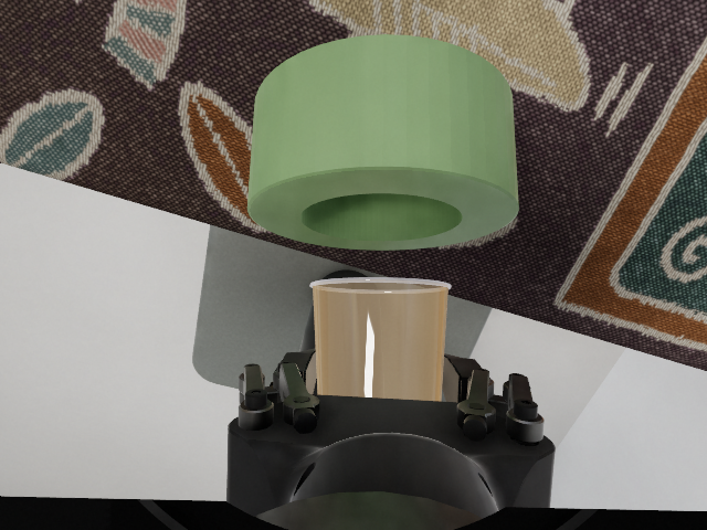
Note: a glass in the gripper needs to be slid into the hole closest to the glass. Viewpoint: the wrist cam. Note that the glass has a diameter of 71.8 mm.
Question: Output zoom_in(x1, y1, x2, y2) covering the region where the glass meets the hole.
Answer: zoom_in(220, 70, 550, 400)
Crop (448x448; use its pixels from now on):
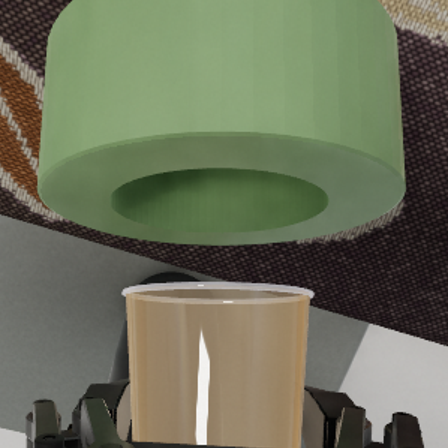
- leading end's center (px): [217, 291]
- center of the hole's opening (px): [217, 206]
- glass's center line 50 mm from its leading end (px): [215, 427]
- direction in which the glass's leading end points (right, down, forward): [0.02, -0.99, 0.14]
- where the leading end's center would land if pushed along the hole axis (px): [217, 224]
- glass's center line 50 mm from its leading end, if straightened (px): [215, 427]
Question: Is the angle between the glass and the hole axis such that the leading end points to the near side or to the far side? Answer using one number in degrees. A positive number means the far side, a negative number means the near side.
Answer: -3
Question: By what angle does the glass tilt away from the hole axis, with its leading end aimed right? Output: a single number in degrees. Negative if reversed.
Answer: 0
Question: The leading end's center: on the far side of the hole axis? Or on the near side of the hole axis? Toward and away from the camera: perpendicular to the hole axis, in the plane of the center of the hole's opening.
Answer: far side
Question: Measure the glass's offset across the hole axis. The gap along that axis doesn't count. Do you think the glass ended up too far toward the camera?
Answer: No
